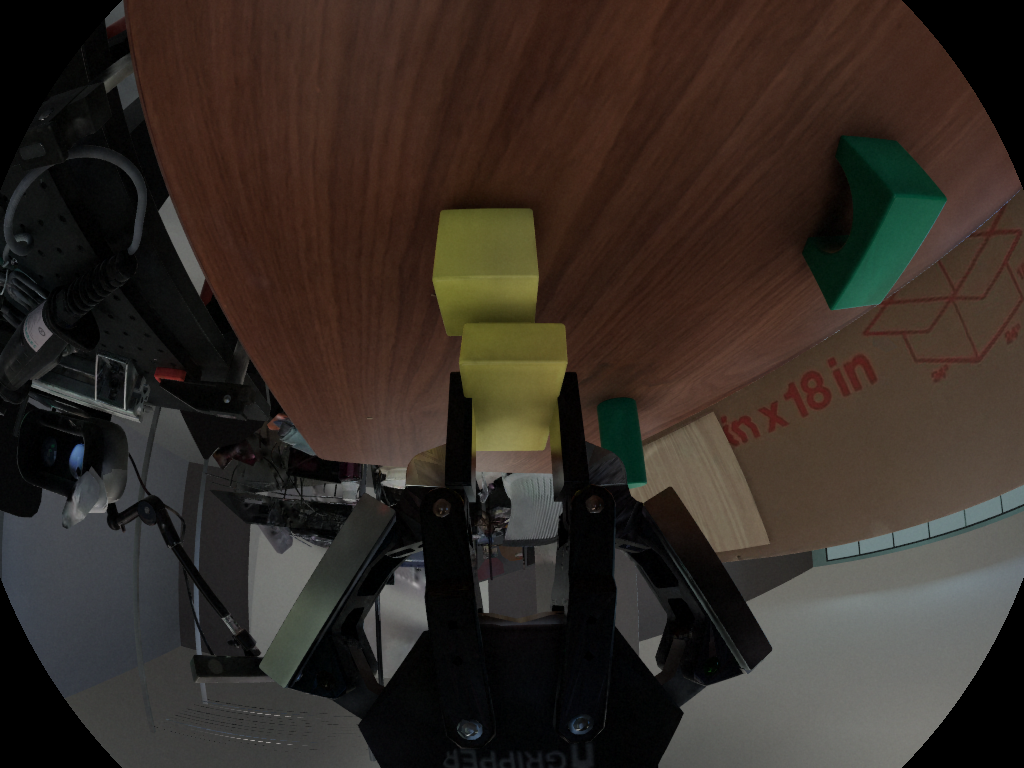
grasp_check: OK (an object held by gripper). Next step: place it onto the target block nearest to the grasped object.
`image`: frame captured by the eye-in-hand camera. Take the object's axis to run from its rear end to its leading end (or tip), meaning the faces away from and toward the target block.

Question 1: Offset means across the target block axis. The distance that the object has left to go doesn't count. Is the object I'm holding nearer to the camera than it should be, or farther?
It's farther than it should be.

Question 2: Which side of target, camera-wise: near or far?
Far.

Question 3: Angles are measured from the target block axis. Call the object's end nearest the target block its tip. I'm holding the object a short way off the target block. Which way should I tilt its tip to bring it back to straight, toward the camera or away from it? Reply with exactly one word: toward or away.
toward

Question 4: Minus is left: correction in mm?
-7.2 mm

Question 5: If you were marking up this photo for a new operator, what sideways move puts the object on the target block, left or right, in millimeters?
Left, 7.2 mm
